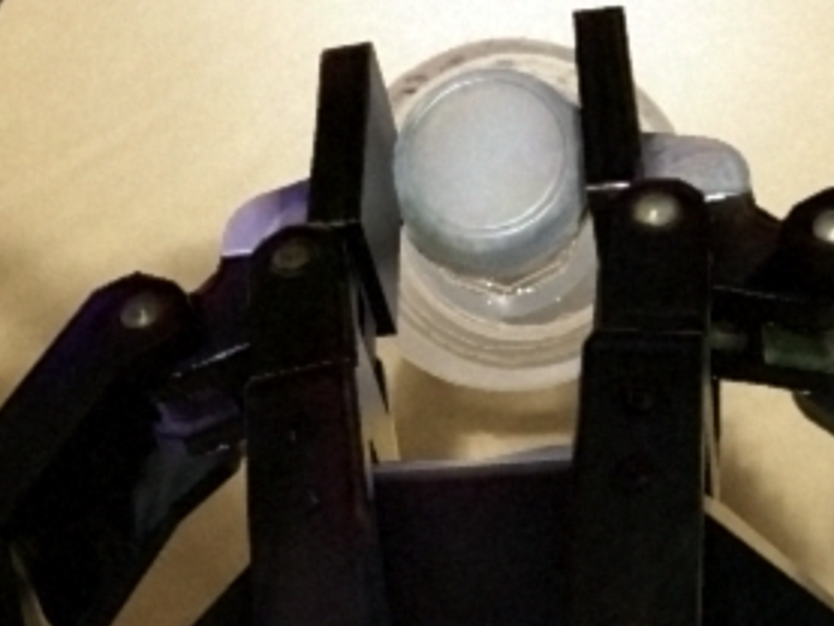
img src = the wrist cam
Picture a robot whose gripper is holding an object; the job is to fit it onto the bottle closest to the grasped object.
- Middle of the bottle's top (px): (499, 216)
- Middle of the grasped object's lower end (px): (495, 178)
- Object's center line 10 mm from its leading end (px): (486, 158)
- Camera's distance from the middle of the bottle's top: 22.1 cm
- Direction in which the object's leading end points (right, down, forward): [0.23, 0.25, 0.94]
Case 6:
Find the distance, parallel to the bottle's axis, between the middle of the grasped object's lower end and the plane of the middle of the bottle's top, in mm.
Hard to tell when looking along the axis: roughly 0 to 22 mm. A look from the side would settle it.
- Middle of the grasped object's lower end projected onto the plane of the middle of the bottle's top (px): (497, 179)
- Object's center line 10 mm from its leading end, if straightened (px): (493, 177)
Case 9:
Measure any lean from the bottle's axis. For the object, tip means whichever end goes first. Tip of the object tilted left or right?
Right
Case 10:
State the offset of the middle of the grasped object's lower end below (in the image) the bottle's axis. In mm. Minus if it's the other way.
-5.5
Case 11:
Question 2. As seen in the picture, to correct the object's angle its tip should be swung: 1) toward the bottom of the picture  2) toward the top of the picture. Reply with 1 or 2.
2
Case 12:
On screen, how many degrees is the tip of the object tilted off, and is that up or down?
15.3°, down
